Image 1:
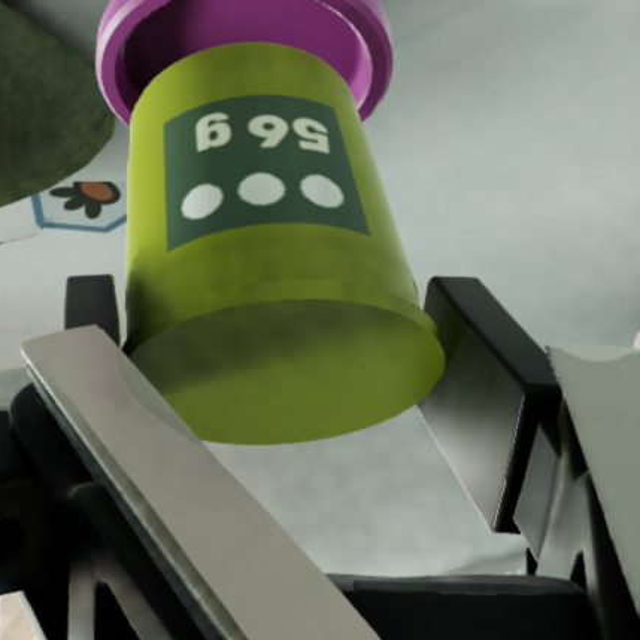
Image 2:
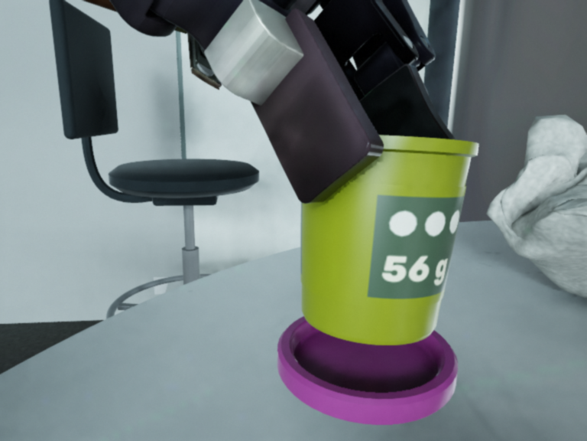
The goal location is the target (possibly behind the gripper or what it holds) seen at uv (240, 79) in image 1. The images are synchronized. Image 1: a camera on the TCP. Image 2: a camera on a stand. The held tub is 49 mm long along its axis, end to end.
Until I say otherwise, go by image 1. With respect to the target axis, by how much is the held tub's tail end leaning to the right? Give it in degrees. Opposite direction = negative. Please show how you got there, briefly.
Leading end at [240, 117]
30 mm back along its center line: [254, 269]
If it were straight, that would be at [233, 271]
The difference has a component of 21.2 px to the right
At about 6.56 px/mm, that's 21.2 / 6.56 = 3.2 mm
Its tail end leans asin(3.2 / 30) = 6° that way, so its leading end points to the left
Answer: 6

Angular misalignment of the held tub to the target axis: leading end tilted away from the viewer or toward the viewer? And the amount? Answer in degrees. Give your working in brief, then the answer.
Leading end at [240, 117]
30 mm back along its center line: [254, 269]
If it were straight, that would be at [233, 271]
The difference has a component of 1.8 px toward the viewer
At about 3.36 px/mm, that's 1.8 / 3.36 = 0.5 mm
Its tail end leans asin(0.5 / 30) = 1° that way, so its leading end points away from the viewer
Answer: away, 1 degree
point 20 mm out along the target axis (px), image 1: [236, 174]
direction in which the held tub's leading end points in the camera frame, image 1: [0.00, -0.87, 0.50]
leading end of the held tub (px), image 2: [366, 317]
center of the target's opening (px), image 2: [364, 344]
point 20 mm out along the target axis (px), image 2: [368, 278]
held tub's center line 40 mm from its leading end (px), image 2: [378, 175]
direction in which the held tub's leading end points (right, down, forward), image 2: [-0.05, 0.99, 0.15]
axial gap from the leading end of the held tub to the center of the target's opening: 8.3 mm
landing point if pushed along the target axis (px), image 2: [365, 343]
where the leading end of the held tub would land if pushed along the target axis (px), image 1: [242, 79]

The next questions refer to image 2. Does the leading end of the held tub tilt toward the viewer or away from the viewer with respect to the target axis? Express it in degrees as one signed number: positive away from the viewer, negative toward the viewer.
-6

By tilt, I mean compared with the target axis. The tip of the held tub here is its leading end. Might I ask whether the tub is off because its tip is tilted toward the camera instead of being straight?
Yes
